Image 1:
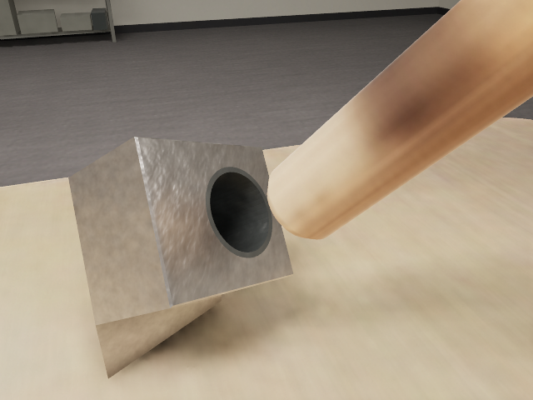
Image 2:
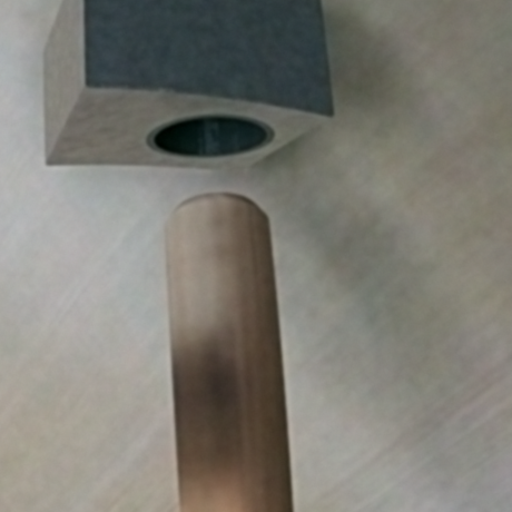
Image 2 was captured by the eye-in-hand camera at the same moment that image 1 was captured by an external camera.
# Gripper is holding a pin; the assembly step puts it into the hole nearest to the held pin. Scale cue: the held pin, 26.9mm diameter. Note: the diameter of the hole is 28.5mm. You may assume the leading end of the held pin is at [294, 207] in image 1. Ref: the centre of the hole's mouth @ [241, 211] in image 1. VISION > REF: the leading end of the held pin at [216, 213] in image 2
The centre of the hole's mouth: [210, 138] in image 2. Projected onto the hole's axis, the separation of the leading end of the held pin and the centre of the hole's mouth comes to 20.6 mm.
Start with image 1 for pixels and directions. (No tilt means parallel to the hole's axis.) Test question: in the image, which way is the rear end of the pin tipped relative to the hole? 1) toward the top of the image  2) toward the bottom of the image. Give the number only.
1
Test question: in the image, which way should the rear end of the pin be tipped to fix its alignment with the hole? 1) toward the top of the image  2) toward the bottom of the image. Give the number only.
2
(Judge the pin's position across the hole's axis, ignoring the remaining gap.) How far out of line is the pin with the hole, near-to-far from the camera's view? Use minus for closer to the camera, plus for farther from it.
+1 mm
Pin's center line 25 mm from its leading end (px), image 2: [222, 297]
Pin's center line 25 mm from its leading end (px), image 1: [349, 164]
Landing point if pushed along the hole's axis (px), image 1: [248, 223]
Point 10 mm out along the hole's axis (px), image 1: [262, 203]
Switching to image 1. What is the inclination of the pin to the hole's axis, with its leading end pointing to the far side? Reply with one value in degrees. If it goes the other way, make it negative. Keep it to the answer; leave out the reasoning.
3
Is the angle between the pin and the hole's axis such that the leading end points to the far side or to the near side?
Far side
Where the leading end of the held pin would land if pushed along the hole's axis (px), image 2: [211, 144]
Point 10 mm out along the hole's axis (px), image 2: [212, 171]
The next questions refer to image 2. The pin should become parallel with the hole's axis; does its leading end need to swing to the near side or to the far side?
Near side
